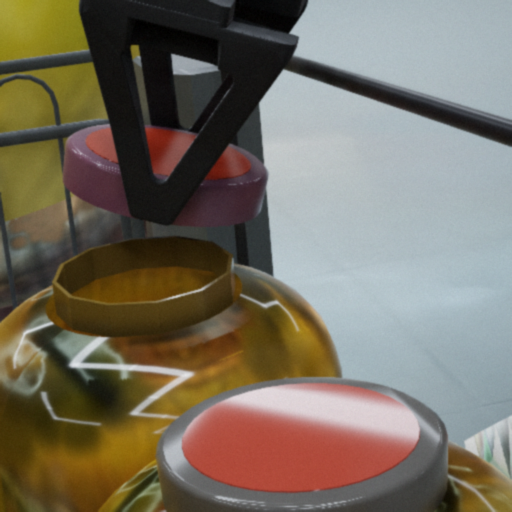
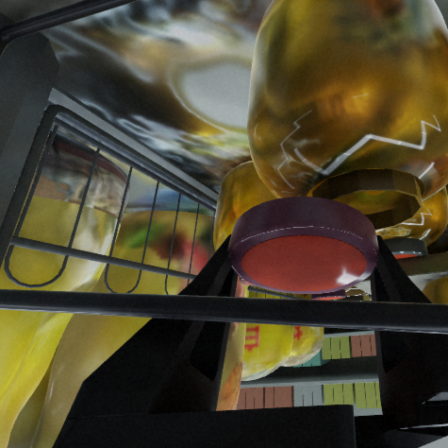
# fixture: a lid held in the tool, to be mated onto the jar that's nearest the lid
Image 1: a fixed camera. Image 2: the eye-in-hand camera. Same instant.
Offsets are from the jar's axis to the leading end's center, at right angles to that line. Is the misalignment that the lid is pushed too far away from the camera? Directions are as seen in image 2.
No
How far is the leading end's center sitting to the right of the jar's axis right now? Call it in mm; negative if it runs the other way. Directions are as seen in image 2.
-34
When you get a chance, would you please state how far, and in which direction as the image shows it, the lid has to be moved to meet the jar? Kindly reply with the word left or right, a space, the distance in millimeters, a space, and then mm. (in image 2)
right 34 mm
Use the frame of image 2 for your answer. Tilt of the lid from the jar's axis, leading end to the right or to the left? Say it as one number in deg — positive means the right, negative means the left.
+1
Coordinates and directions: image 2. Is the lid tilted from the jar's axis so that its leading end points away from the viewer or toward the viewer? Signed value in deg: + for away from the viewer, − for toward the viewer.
+14
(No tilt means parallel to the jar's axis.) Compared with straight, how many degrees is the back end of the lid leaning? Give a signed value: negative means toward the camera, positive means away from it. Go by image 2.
-14°
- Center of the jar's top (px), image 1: (143,268)
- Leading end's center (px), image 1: (162,191)
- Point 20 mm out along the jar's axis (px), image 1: (137,213)
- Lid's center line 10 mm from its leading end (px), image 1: (166,165)
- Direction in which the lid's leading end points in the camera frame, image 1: [-0.18, 0.93, 0.33]
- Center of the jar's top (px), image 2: (367,214)
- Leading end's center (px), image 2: (306,241)
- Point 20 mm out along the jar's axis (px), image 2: (371,248)
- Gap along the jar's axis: 16 mm
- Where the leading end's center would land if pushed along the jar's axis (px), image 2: (305,213)
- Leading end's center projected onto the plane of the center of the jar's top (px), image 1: (166,232)
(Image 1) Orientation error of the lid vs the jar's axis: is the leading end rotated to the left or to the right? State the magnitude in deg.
14 degrees left
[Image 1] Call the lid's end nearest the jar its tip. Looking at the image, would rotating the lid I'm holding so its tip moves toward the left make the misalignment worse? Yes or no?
Yes
